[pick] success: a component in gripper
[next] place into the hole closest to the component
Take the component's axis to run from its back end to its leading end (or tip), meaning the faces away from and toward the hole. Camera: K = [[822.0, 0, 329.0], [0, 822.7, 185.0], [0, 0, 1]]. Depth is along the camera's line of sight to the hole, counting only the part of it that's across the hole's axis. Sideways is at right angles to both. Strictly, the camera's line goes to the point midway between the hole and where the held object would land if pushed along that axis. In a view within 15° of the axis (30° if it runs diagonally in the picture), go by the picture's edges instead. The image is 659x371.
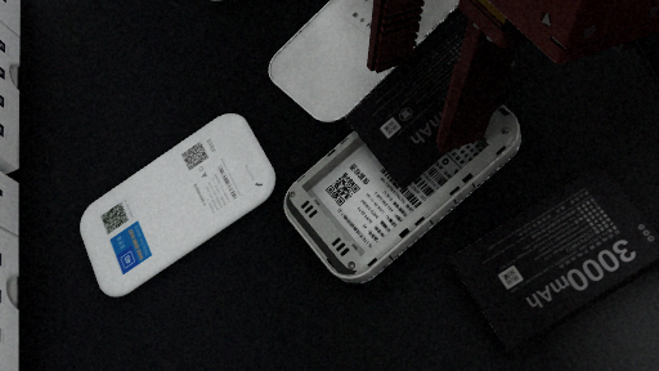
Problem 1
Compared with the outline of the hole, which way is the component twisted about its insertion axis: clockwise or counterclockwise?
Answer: It's twisted clockwise.

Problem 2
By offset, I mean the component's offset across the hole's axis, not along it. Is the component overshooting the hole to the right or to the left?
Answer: right

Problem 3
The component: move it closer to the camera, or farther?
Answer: Closer

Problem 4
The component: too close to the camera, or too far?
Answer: Too far

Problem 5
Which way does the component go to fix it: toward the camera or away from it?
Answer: Toward the camera, 14.6 mm.

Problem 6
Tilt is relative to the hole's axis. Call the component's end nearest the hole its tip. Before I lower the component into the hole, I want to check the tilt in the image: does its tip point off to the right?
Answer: Yes

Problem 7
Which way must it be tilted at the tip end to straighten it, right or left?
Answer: left
